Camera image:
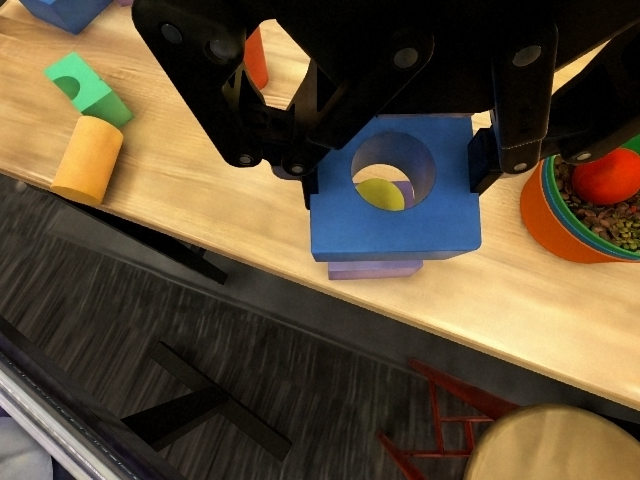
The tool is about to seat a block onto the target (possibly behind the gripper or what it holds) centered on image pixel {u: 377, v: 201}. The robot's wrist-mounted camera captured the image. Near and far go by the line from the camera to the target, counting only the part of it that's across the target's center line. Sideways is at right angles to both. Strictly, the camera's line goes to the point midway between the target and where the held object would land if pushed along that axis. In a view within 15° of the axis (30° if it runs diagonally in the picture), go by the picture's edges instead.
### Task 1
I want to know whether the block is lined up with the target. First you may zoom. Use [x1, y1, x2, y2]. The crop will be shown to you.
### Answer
[280, 100, 480, 300]
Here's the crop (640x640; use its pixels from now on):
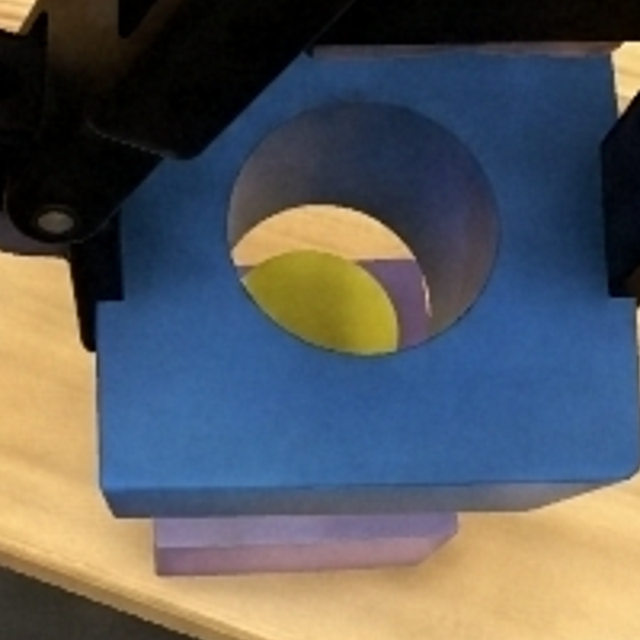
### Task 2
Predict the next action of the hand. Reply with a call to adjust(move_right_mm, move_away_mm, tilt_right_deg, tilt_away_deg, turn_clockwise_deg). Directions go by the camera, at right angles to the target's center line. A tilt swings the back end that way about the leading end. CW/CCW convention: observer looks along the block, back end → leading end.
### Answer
adjust(0.2, 15.5, -3, 9, 0)
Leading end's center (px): x=319, y=305
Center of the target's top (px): x=313, y=325
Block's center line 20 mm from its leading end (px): x=338, y=267
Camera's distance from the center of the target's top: 22.4 cm
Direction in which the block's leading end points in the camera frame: [0.03, 0.16, 0.99]
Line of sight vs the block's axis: 19.6°
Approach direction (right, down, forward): [0.03, 0.31, 0.95]
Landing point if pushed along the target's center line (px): x=291, y=386
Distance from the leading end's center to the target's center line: 15.5 mm
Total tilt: 9.0°
